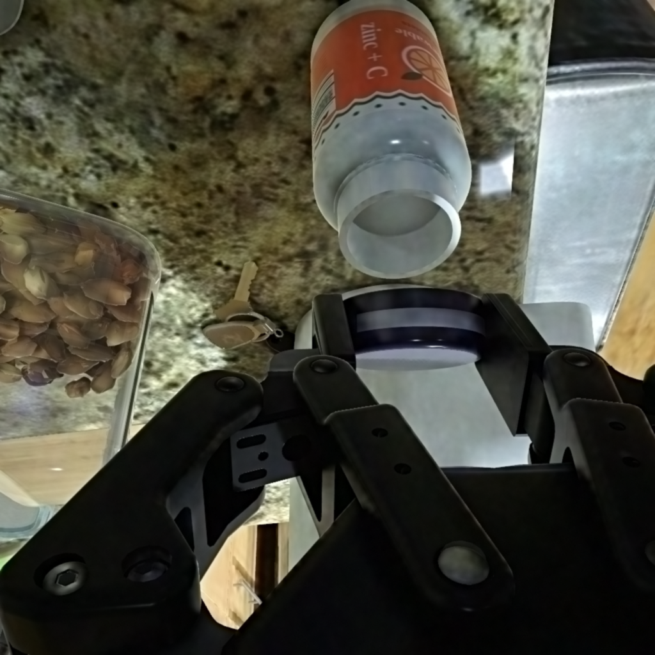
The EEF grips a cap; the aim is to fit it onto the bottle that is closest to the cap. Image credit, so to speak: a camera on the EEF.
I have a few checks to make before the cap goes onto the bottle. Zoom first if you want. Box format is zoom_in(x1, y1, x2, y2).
zoom_in(290, 60, 580, 350)
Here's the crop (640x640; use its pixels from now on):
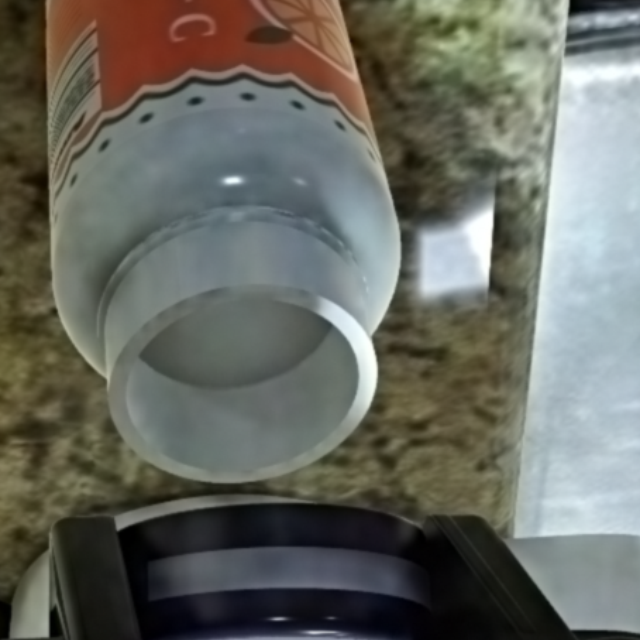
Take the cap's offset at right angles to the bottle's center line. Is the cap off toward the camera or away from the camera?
away from the camera
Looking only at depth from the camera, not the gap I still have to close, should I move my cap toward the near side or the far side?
Toward the near side.
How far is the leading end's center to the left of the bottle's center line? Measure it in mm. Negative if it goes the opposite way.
0.5
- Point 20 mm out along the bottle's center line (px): (257, 501)
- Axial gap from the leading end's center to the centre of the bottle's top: 25.5 mm
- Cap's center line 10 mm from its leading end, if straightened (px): (269, 609)
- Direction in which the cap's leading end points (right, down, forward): [-0.01, -0.98, 0.22]
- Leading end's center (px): (260, 545)
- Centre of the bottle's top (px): (242, 390)
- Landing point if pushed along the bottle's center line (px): (240, 401)
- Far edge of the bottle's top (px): (254, 482)
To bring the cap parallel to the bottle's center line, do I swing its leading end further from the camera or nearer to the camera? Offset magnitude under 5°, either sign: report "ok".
Further
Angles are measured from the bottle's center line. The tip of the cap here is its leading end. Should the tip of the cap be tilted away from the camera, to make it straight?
Yes
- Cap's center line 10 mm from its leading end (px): (263, 625)
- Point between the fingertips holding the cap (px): (259, 582)
